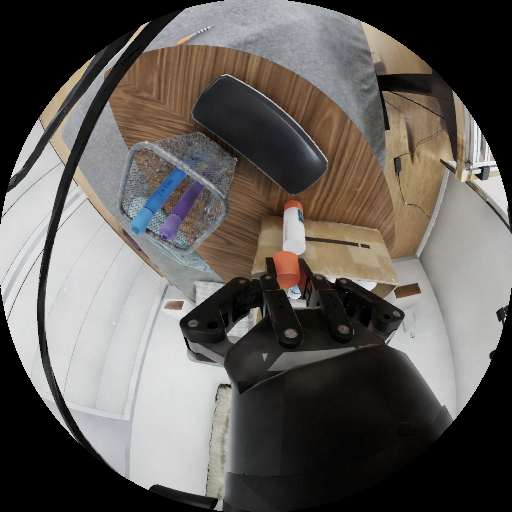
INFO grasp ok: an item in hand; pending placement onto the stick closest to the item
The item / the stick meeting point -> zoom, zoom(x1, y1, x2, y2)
zoom(230, 190, 340, 300)
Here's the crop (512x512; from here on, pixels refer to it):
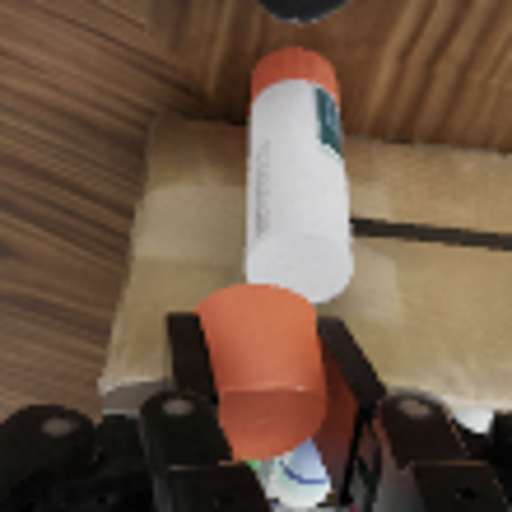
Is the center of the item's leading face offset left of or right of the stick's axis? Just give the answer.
left
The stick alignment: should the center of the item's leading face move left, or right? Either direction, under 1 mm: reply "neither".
right
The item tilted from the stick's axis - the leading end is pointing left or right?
left
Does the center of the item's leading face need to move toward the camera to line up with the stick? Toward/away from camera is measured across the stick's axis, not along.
no
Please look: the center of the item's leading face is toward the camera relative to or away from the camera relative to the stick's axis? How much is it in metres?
0.012 m toward
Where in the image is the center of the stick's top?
(299, 270)
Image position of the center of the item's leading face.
(252, 327)
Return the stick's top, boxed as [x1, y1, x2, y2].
[244, 232, 352, 305]
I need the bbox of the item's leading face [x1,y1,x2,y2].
[186, 282, 317, 366]
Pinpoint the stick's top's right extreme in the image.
(353, 271)
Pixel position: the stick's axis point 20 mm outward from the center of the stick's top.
(299, 336)
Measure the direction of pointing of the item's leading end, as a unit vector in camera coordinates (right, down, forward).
[0.03, -0.76, 0.65]
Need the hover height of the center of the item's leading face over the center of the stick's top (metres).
0.028
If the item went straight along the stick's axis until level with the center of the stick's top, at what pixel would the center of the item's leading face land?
(255, 233)
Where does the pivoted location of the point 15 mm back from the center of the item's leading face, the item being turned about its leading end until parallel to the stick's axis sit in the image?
(249, 386)
